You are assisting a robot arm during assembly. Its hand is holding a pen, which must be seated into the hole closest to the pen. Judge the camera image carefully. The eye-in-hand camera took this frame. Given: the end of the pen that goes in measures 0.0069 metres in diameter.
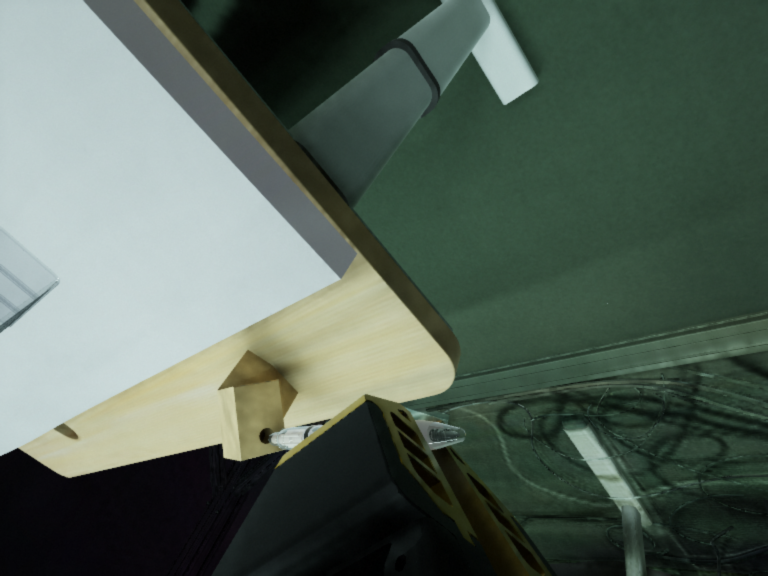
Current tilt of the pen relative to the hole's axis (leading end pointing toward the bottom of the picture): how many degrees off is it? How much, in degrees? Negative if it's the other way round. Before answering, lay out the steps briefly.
Leading end at [273, 439]
50 mm back along its center line: [313, 437]
If it were straight, that would be at [314, 441]
The difference has a component of 3.5 px toward the top of the picture
At about 2.33 px/mm, that's 3.5 / 2.33 = 1.5 mm
Its back end leans asin(1.5 / 50) = 2° that way, so its leading end points toward the bottom of the picture
Final answer: +2
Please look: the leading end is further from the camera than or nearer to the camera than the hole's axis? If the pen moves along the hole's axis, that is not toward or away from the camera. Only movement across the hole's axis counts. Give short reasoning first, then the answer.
Leading end at [273, 439], hole at [266, 435]
Gap along the axis ≈ 1.1 mm
Pushed straight in, it lands at [273, 439]
Its miss has a component of 6.9 px further from the camera
Scale that way ≈ 1.76 px/mm
Offset = 6.9 / 1.76 = 3.9 mm
Final answer: Further
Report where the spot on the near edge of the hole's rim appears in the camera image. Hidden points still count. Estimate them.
[259, 435]
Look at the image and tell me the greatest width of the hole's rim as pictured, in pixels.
16
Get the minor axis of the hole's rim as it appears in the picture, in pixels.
14
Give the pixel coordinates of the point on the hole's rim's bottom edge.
[265, 443]
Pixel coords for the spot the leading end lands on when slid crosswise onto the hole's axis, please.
[267, 435]
